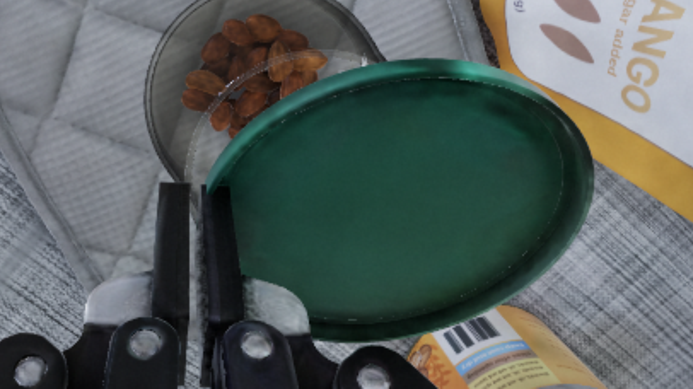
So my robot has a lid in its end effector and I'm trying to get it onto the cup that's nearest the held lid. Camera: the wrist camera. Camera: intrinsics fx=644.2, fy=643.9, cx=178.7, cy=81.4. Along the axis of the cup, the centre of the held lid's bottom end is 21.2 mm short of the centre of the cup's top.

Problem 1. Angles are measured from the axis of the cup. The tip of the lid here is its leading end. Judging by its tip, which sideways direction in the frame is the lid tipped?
Right

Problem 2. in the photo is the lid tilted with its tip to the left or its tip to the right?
right

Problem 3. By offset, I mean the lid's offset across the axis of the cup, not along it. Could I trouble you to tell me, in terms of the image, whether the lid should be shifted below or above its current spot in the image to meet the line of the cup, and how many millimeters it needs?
Above, 1.5 mm

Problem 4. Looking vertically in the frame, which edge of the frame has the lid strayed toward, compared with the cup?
The bottom edge

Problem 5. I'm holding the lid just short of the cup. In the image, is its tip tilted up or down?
Up

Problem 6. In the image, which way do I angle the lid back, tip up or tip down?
Tip down

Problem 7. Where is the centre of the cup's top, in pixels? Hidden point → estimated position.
[312, 174]

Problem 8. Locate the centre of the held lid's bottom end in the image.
[382, 214]

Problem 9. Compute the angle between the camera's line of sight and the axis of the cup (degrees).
27

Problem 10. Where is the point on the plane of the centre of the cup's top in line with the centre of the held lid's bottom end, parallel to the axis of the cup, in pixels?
[354, 178]

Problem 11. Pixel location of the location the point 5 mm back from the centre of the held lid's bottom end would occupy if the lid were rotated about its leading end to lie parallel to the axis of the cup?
[389, 223]
